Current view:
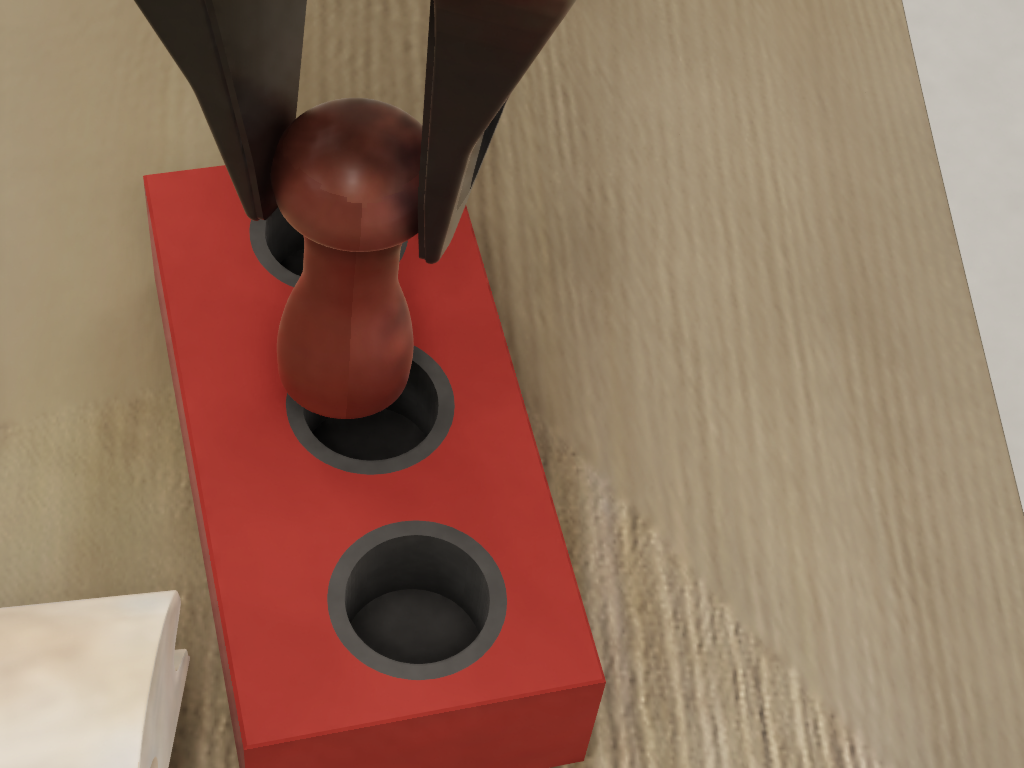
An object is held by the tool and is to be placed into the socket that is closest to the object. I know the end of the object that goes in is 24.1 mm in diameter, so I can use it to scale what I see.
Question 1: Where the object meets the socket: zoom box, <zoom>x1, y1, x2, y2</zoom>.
<zoom>140, 90, 600, 550</zoom>
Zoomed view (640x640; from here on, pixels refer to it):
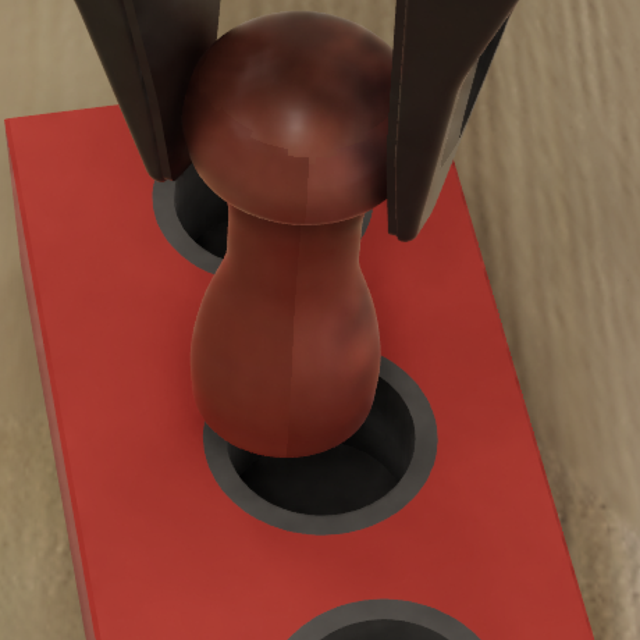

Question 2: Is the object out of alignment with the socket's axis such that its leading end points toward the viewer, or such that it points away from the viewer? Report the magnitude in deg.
Toward, 6°

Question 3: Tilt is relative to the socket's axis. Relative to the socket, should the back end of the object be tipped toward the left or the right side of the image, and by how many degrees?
Toward the left side, 2 degrees

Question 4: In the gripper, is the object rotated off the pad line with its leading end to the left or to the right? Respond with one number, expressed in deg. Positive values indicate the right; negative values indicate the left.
0

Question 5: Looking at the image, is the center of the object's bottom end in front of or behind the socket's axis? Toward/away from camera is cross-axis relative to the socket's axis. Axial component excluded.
Behind

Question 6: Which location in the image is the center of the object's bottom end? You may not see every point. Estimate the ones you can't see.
(283, 390)

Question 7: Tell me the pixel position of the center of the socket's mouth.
(320, 435)

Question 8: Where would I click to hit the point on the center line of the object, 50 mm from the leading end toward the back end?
(302, 107)

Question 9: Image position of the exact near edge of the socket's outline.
(318, 515)

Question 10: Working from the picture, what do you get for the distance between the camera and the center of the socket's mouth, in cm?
34.9 cm

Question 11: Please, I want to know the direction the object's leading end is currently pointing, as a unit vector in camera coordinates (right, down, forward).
[-0.11, 0.65, 0.75]

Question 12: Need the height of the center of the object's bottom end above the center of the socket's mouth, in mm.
8.2 mm

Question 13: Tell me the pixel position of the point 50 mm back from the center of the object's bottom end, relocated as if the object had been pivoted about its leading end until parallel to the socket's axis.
(288, 139)

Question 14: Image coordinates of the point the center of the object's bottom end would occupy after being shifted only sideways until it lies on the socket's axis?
(322, 400)

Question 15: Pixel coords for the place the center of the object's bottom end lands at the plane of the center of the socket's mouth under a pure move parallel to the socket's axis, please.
(282, 426)
